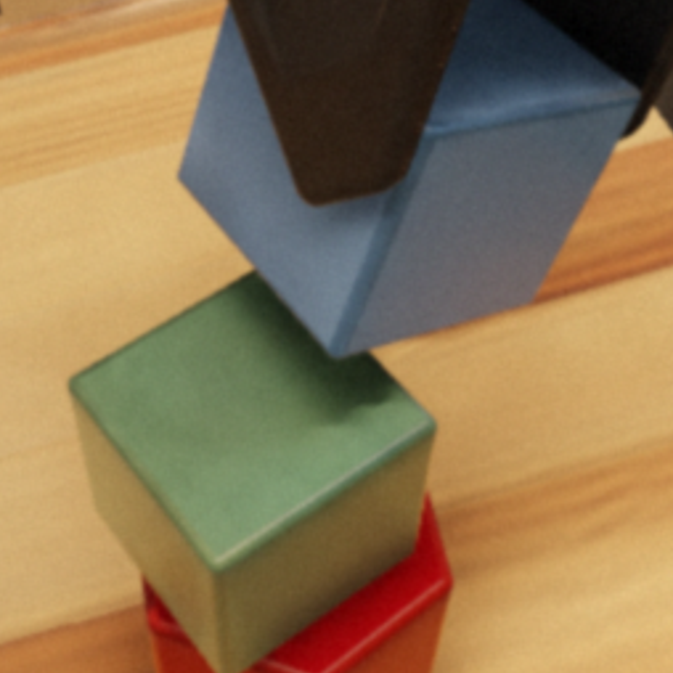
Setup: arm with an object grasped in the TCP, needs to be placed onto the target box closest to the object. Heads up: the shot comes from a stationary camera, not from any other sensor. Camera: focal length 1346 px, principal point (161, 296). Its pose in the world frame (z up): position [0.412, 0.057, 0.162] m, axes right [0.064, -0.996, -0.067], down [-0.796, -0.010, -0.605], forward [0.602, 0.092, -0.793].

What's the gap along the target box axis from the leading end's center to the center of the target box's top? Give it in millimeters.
7 mm

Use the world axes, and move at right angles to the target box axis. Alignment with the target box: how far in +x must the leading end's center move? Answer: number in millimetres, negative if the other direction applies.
-16

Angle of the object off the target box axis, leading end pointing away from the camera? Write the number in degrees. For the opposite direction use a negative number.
-14

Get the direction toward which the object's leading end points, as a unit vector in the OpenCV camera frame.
[-0.22, 0.74, 0.63]

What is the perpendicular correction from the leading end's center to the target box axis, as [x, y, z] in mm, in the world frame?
[-16.1, 10.9, 0.0]

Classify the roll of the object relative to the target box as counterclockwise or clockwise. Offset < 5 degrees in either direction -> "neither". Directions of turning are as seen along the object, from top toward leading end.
neither

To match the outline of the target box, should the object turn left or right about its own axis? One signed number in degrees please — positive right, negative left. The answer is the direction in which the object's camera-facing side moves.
4

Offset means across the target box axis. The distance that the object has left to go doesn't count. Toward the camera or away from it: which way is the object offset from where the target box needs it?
Away

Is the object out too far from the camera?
Yes

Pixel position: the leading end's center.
(351, 242)

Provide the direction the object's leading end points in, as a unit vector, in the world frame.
[-0.23, 0.27, -0.94]

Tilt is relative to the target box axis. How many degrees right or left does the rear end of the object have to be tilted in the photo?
15° left.

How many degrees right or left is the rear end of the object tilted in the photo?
15° right.

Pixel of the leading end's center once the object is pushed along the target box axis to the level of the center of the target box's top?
(348, 280)

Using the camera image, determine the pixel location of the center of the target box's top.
(248, 398)

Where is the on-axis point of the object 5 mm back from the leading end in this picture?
(365, 206)

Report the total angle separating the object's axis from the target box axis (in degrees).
21 degrees
